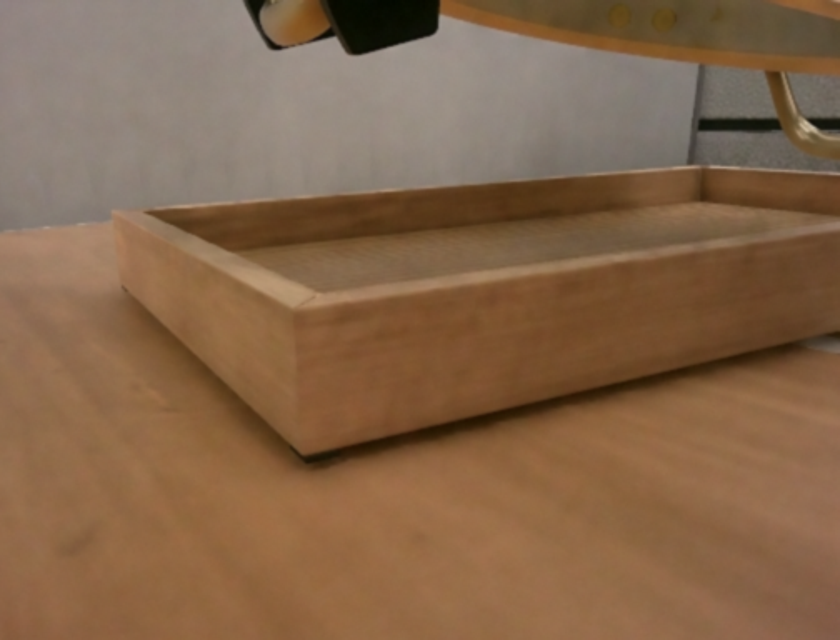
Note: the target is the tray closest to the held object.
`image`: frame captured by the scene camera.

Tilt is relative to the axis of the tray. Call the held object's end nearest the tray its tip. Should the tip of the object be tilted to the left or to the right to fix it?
The tip should be tilted to the right.
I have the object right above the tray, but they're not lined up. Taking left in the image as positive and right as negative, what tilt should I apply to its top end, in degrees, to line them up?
11.9°
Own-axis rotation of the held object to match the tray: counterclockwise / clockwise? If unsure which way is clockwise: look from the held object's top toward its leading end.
counterclockwise
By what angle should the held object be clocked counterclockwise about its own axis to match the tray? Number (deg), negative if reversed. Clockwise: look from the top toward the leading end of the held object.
7.0
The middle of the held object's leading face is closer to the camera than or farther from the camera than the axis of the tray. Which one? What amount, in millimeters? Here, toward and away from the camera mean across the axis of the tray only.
Hard to tell from this view: probably between 7.0 mm closer and 13.0 mm farther. I'd look again from closer, or from another side.
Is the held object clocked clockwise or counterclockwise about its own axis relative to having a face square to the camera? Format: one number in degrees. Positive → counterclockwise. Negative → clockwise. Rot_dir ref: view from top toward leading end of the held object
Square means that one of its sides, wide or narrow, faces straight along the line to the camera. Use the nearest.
34.7
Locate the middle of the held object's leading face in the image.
[605, 112]
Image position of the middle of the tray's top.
[601, 199]
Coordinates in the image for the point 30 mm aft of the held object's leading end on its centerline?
[630, 6]
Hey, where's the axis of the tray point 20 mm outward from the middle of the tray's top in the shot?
[603, 132]
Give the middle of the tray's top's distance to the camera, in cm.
25.5 cm
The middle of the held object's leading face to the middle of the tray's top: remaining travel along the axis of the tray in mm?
25.7 mm
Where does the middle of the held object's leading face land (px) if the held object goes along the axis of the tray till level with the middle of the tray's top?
[602, 199]
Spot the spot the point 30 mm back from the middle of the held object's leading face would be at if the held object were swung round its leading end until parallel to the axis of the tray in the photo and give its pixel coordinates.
[608, 5]
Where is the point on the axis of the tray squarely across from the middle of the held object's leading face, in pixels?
[603, 112]
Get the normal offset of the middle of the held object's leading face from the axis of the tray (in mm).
2.1 mm
